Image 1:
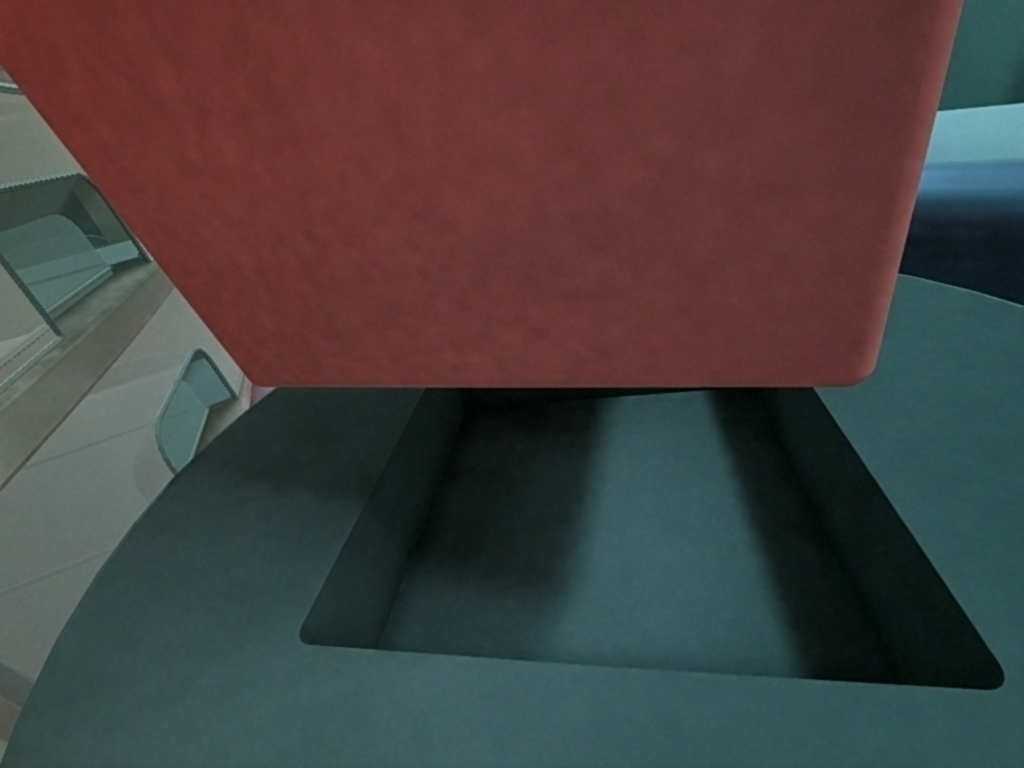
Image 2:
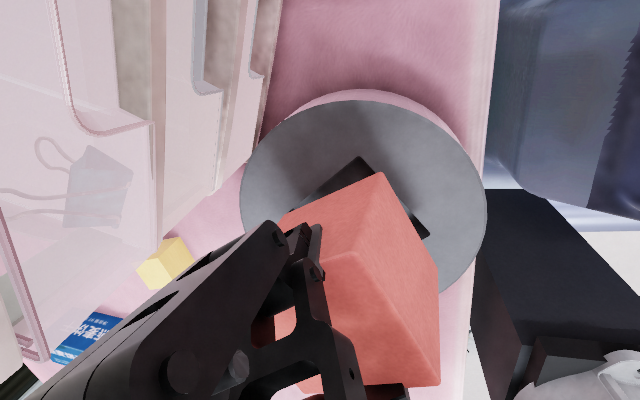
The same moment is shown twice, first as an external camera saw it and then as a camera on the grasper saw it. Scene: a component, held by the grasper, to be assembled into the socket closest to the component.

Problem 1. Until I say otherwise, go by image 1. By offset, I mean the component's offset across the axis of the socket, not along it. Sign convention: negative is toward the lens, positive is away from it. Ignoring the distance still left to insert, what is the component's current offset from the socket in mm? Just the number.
10.6

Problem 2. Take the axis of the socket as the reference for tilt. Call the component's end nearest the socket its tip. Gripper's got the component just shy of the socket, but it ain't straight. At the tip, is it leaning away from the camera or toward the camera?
Away

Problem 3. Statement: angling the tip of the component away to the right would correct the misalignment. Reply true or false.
false

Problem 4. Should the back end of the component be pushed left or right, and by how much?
Right, 4°

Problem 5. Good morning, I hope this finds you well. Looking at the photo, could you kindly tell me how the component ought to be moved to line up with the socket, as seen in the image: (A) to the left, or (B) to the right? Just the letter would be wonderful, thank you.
B

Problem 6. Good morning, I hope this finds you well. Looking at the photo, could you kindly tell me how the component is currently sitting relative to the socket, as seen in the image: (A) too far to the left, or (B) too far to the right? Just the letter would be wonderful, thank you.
A

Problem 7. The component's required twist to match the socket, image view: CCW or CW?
CCW

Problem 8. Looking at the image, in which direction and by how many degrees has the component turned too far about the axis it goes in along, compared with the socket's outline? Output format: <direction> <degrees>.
clockwise 11

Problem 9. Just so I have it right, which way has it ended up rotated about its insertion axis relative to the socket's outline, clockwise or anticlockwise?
Clockwise
